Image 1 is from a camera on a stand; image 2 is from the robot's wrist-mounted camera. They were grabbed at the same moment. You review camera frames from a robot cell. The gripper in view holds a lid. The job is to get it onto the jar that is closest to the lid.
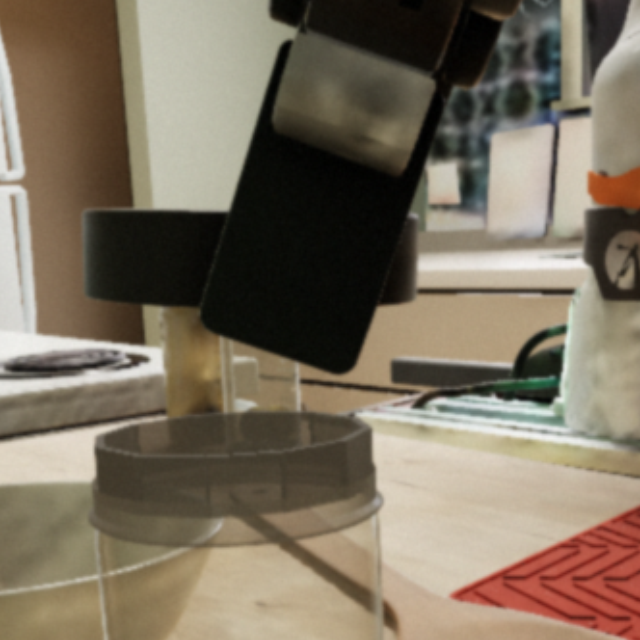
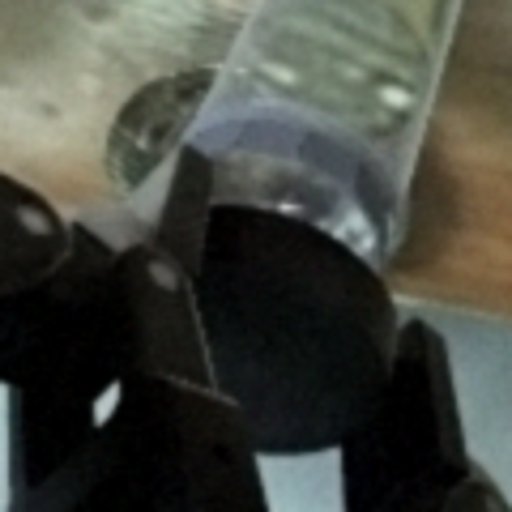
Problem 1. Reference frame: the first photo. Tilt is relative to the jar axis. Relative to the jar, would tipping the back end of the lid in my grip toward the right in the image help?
No

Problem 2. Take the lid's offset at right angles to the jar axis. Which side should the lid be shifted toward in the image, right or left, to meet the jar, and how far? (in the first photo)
Left, 4 mm
